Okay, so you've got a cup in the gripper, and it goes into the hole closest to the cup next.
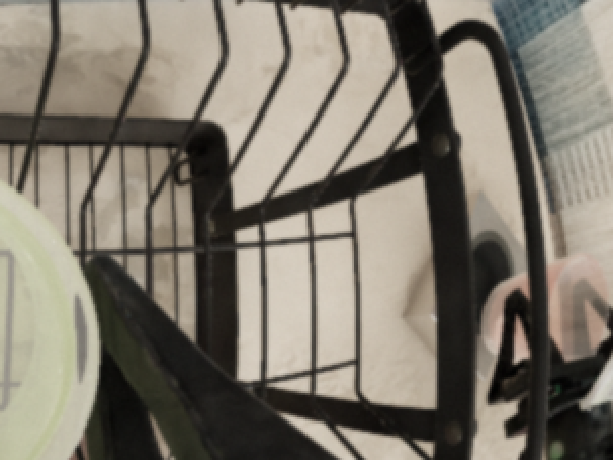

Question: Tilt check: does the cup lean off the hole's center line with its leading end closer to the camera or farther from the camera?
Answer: farther
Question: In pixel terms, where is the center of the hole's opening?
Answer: (489, 282)
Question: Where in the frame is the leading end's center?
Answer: (504, 317)
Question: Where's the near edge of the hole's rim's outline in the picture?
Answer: (465, 285)
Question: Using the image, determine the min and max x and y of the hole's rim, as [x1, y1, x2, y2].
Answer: [465, 240, 510, 326]
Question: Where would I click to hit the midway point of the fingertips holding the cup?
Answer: (547, 290)
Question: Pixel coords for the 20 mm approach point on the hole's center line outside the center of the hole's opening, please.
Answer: (506, 279)
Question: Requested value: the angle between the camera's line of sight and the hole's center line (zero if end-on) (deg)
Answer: 54°
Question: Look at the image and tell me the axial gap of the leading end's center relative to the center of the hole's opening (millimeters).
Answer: 16.1 mm
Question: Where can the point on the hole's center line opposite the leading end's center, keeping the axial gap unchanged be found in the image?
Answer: (503, 280)
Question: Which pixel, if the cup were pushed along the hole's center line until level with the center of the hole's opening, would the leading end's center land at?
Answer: (490, 319)
